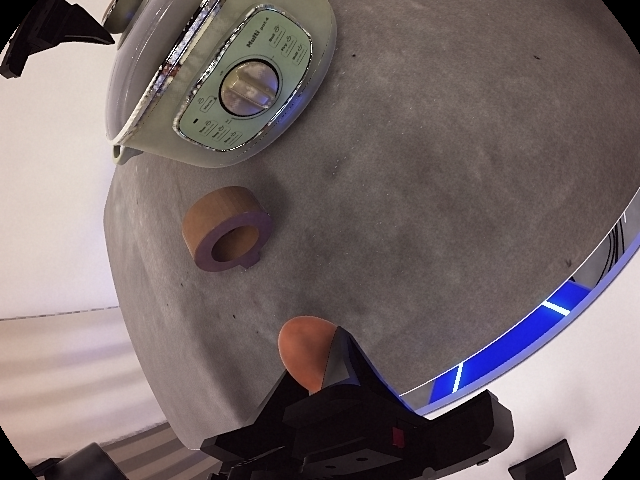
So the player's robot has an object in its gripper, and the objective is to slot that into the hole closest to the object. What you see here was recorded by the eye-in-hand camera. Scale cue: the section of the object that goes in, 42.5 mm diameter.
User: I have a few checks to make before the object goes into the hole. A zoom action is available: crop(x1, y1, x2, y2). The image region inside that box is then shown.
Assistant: crop(80, 170, 390, 480)
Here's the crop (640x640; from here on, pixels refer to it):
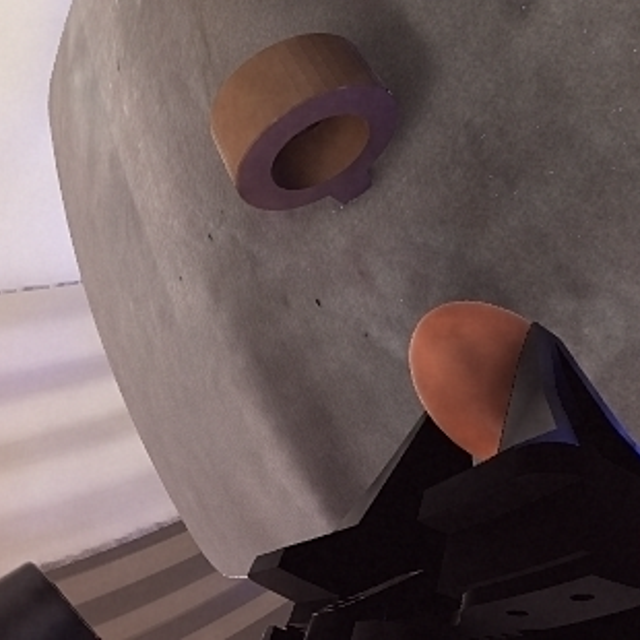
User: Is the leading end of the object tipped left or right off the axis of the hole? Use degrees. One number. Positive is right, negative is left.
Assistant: -10
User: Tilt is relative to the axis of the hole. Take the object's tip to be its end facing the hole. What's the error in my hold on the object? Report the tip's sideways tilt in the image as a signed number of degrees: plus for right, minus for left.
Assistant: -10°
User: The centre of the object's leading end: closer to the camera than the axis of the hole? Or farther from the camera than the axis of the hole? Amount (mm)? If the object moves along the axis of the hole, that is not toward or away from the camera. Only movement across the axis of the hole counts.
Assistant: 19.8 mm closer
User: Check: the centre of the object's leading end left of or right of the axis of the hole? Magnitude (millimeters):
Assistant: 0.3 mm left
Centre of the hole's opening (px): [321, 154]
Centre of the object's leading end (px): [425, 316]
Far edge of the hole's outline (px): [334, 176]
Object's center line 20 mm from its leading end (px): [471, 361]
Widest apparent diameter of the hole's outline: 110 px
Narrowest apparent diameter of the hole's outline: 56 px
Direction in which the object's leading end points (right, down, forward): [-0.72, -0.62, 0.30]
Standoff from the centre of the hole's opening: 79.2 mm
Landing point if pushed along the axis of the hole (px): [306, 131]
